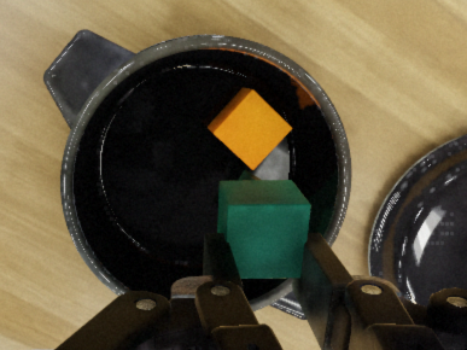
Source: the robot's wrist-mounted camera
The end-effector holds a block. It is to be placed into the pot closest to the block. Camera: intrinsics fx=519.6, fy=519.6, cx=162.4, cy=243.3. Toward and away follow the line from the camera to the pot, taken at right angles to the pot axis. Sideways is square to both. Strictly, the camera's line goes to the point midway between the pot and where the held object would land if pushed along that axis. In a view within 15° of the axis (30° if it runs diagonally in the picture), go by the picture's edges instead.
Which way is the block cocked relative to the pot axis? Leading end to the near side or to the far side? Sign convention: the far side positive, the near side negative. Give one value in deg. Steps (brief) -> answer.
If it were straight, the block would be seen about 19° from end-on
It's seen about 23° from end-on
Its rear end leans 23 - 19 = 4° to the far side, so its leading end points to the near side
Final answer: -4
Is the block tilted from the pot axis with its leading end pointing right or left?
right
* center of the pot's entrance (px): [207, 192]
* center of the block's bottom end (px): [253, 214]
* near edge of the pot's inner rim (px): [133, 70]
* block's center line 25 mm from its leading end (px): [266, 242]
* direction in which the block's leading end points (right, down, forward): [0.00, -0.41, 0.91]
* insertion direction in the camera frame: [-0.03, -0.32, 0.95]
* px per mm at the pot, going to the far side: 2.3
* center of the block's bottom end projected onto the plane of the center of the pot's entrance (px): [236, 191]
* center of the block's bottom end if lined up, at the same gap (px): [218, 215]
